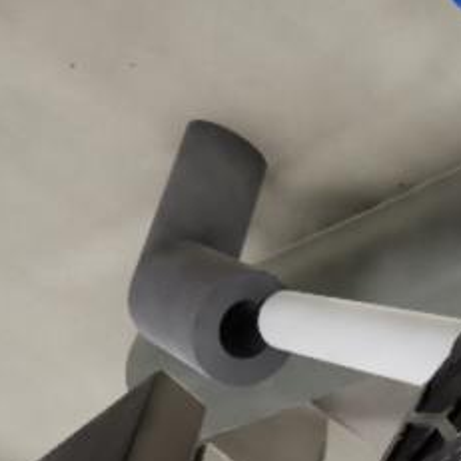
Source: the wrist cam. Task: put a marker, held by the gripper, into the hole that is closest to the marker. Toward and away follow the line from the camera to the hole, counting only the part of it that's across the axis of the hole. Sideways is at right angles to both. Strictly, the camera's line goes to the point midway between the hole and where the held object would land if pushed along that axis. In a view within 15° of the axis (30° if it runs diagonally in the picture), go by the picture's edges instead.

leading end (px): [273, 317]
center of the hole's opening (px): [246, 329]
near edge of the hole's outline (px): [222, 316]
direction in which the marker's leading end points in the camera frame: [-0.48, 0.12, 0.87]
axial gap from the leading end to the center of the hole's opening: 2.7 mm
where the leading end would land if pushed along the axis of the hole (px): [266, 313]
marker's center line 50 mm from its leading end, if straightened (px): [422, 389]

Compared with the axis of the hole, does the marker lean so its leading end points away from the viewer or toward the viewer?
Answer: away

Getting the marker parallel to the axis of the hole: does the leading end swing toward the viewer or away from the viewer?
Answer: toward

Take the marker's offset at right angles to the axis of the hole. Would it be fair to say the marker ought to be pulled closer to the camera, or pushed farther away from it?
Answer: pulled

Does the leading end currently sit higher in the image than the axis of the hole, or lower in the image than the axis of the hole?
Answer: higher

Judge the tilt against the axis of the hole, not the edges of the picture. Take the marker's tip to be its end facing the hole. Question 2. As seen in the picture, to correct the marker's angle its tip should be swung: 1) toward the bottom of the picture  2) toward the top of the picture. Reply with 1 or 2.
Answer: 2

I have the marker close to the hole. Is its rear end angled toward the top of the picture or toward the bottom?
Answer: Top
